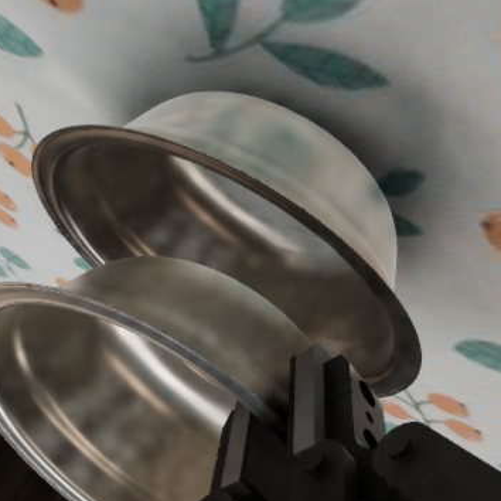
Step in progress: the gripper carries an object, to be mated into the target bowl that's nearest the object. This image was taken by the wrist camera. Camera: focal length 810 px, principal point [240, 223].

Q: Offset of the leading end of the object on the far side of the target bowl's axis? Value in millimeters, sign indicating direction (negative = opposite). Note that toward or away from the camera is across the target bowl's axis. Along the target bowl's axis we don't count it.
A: 10

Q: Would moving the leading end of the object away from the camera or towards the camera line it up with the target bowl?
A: Towards

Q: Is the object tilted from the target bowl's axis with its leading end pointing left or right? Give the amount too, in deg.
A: 4° right

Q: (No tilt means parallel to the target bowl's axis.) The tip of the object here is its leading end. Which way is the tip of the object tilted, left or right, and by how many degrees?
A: Right, 4 degrees

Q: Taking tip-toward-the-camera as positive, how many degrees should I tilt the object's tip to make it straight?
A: 13 degrees

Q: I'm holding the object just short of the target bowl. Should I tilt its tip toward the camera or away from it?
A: Toward the camera.

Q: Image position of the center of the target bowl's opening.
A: [215, 279]

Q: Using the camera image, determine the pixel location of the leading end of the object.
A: [221, 346]

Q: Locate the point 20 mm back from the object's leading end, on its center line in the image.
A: [188, 395]

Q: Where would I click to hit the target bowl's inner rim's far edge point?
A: [188, 332]

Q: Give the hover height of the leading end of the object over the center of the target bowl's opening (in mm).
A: 14

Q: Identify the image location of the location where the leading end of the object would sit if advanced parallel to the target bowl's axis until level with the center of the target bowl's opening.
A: [243, 309]

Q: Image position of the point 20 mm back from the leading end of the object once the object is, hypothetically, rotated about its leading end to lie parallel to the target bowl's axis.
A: [189, 402]
